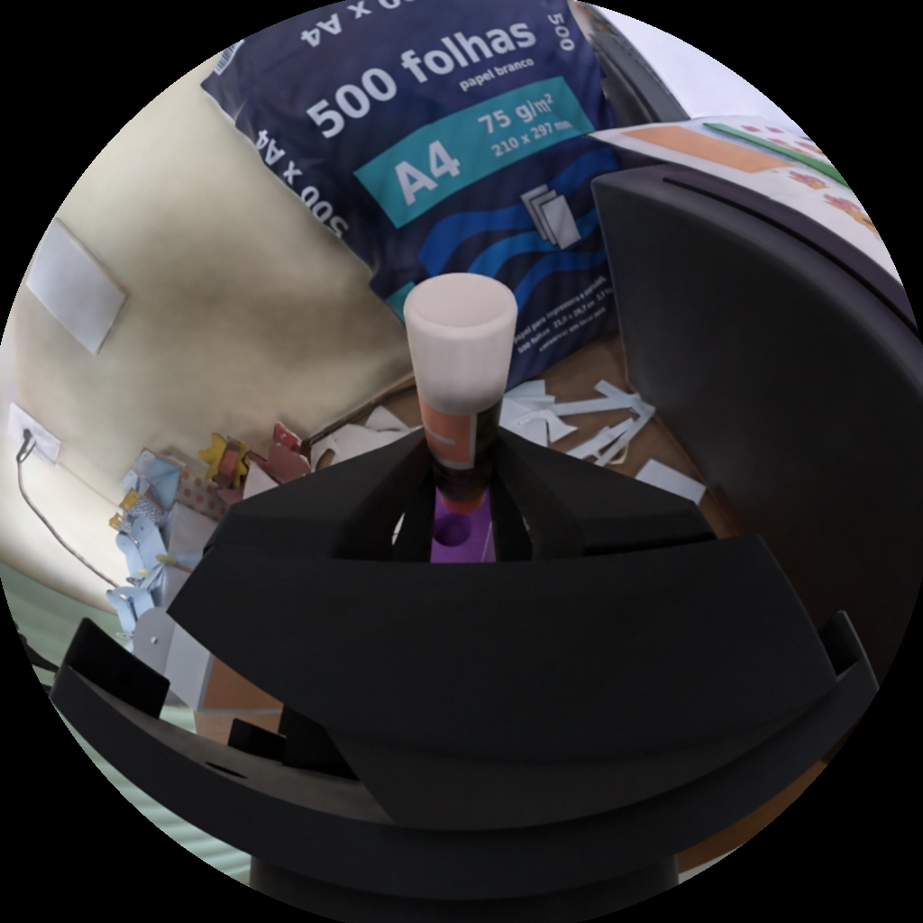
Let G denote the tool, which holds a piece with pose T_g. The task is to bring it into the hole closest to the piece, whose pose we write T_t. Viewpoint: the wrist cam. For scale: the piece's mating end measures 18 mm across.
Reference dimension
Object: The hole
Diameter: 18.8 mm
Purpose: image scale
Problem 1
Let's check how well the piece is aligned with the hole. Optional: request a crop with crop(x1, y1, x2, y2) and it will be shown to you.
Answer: crop(290, 370, 580, 660)
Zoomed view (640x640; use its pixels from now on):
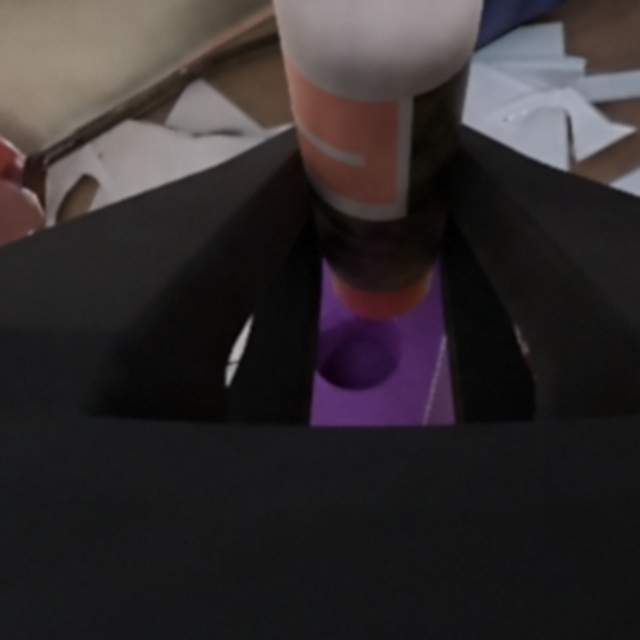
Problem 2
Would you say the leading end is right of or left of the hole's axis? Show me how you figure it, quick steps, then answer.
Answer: Leading end at (381, 274), hole at (355, 346)
Gap along the axis ≈ 28.2 mm
Pushed straight in, it lands at (383, 335)
Its miss has a component of 28.2 px right
Scale that way ≈ 4.99 px/mm
Offset = 28.2 / 4.99 = 5.7 mm
=> right
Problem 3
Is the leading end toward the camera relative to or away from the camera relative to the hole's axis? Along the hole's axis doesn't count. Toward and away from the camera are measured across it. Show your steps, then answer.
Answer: Leading end at (381, 274), hole at (355, 346)
Gap along the axis ≈ 28.2 mm
Pushed straight in, it lands at (383, 335)
Its miss has a component of 8.2 px away from the camera
Scale that way ≈ 4.62 px/mm
Offset = 8.2 / 4.62 = 1.8 mm
=> away
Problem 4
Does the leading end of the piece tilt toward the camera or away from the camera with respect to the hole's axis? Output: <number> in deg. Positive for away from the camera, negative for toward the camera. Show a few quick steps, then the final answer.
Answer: If it were straight, the piece would be seen about 26° from end-on
It's seen about 22° from end-on
Its rear end leans 26 - 22 = 4° toward the camera, so its leading end points away from the camera
=> 4
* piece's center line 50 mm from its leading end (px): (379, 97)
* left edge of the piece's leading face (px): (330, 278)
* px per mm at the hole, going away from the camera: 4.6
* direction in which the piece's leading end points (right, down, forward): [0.01, 0.46, 0.89]
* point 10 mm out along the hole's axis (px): (353, 327)
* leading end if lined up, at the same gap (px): (347, 286)
